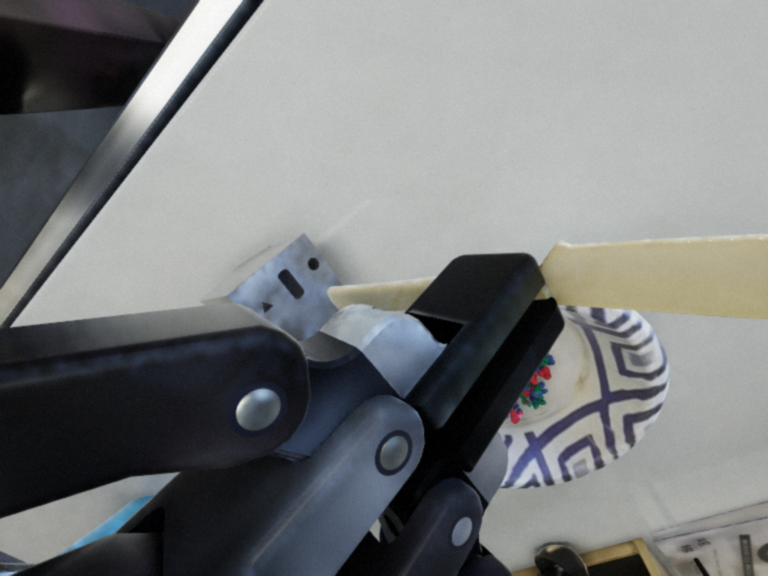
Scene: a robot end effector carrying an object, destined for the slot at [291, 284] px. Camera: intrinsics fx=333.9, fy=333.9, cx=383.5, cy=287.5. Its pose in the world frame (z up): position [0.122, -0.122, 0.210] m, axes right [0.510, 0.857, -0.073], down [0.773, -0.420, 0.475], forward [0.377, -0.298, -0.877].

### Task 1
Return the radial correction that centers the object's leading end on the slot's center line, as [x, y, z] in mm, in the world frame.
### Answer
[-9.6, 0.9, -1.3]
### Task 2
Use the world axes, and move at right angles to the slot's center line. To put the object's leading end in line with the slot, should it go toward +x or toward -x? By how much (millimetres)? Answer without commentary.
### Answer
10 mm -x
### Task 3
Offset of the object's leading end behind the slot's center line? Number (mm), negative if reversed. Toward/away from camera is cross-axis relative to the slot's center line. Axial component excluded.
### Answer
4
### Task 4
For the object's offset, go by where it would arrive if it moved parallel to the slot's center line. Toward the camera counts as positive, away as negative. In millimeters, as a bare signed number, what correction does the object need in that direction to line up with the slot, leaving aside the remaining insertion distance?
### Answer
4
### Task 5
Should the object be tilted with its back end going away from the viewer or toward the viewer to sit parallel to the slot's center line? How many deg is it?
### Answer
1° away
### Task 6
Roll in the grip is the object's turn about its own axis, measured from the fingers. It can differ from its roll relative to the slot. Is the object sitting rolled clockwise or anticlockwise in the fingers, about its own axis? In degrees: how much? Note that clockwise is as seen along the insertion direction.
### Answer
1° clockwise
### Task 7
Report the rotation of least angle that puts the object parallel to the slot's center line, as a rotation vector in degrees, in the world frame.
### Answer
[-2, 0, 1]
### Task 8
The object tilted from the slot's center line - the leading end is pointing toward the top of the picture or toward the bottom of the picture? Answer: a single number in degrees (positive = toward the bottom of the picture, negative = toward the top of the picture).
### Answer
-1
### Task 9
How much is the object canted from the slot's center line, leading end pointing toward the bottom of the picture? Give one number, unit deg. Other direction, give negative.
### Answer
-1
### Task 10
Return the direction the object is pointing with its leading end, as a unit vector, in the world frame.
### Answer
[-0.01, -0.81, -0.59]
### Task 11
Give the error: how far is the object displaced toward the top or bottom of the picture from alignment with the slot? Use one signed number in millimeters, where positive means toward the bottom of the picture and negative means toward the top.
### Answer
+9 mm
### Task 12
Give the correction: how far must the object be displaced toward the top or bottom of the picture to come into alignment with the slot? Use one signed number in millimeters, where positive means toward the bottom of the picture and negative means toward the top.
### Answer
-9 mm
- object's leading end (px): (333, 300)
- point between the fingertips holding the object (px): (511, 287)
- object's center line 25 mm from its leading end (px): (373, 298)
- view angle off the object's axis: 33°
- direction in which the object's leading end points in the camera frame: [-0.66, 0.05, 0.75]
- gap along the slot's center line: 26 mm
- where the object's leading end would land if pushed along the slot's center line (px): (302, 303)
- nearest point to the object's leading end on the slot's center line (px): (322, 278)
